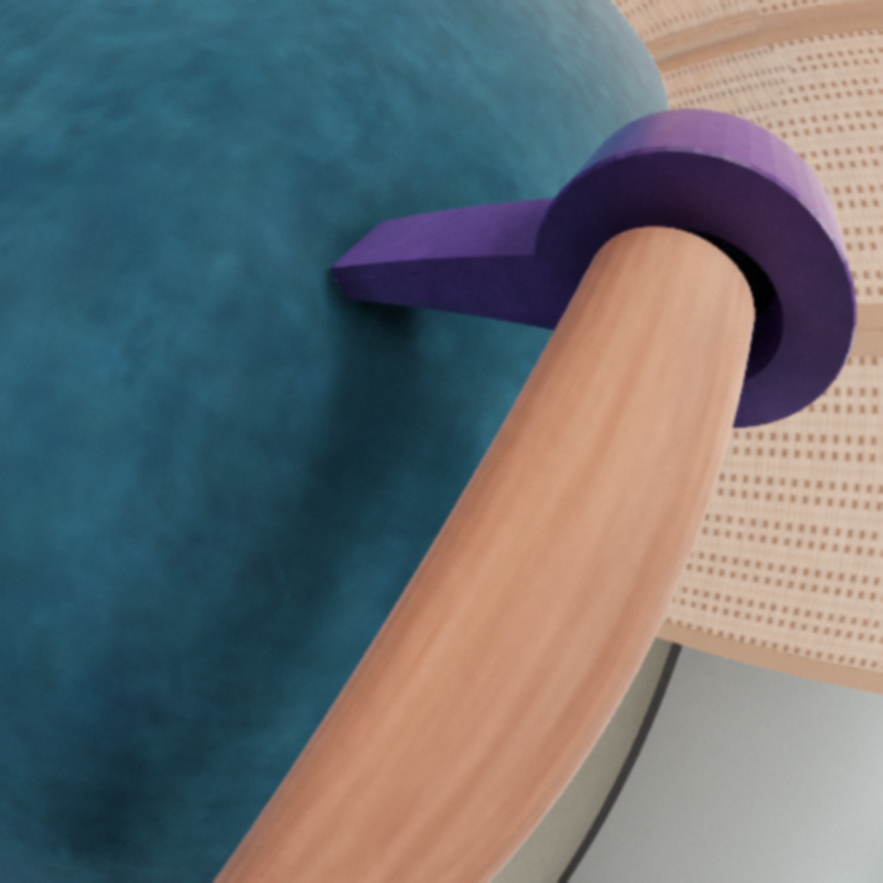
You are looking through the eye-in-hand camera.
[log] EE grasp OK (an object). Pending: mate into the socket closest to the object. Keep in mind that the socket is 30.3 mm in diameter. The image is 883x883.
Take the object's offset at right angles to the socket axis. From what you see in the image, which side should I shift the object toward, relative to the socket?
The right
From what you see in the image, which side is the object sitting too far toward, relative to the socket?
The left
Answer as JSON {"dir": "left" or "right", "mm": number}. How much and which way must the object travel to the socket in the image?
{"dir": "right", "mm": 3.2}
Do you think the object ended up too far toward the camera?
Yes
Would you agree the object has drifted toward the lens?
Yes
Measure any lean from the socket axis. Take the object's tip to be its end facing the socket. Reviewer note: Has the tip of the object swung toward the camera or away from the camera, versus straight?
The tip has swung 6° toward the camera.
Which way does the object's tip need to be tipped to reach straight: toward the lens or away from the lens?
Away from the lens, by 6°.
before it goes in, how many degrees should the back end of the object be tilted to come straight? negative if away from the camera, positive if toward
+6°
